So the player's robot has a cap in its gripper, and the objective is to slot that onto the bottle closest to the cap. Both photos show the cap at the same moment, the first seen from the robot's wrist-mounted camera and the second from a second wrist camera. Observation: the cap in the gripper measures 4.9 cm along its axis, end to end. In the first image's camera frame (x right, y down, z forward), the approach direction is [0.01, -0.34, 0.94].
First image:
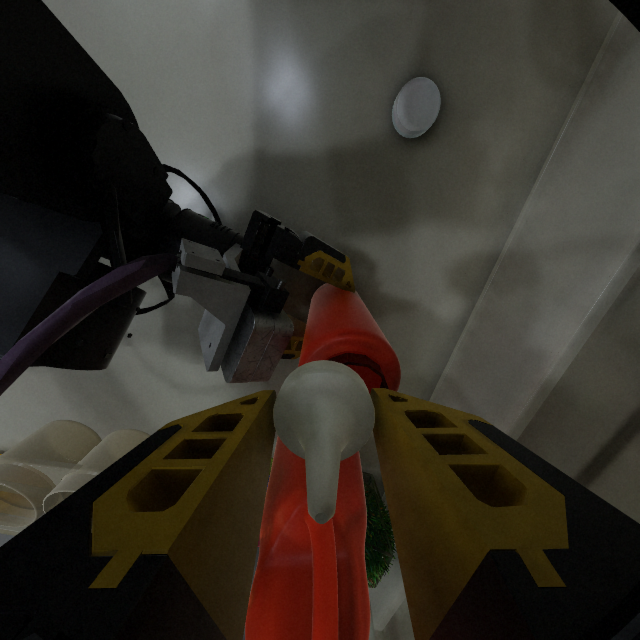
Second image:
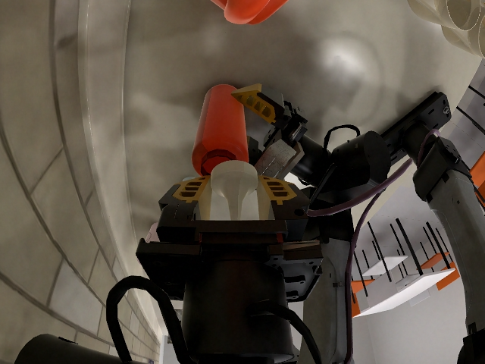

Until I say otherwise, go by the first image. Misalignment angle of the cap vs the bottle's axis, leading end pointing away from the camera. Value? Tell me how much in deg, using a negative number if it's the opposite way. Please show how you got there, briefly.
If it were straight, the cap would be seen about 40° from end-on
It's seen about 29° from end-on
Its rear end leans 40 - 29 = 11° toward the camera, so its leading end points away from the camera
So: 11
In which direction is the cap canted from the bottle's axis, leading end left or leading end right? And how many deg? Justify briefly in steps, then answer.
Leading end at [324, 402]
30 mm back along its center line: [322, 453]
If it were straight, that would be at [324, 468]
The difference has a component of 0.1 px left
At about 3.18 px/mm, that's 0.1 / 3.18 = 0.0 mm
Its rear end leans asin(0.0 / 30) = 0° that way
So: 0 deg
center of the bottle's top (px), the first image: [351, 394]
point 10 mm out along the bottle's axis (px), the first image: [354, 410]
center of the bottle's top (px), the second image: [219, 170]
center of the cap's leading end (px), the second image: [234, 174]
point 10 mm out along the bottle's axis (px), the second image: [219, 178]
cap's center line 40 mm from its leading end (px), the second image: [235, 215]
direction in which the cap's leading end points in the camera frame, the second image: [-0.05, -0.82, 0.58]
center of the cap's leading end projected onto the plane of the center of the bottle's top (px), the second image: [233, 170]
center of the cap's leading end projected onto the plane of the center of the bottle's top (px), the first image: [323, 395]
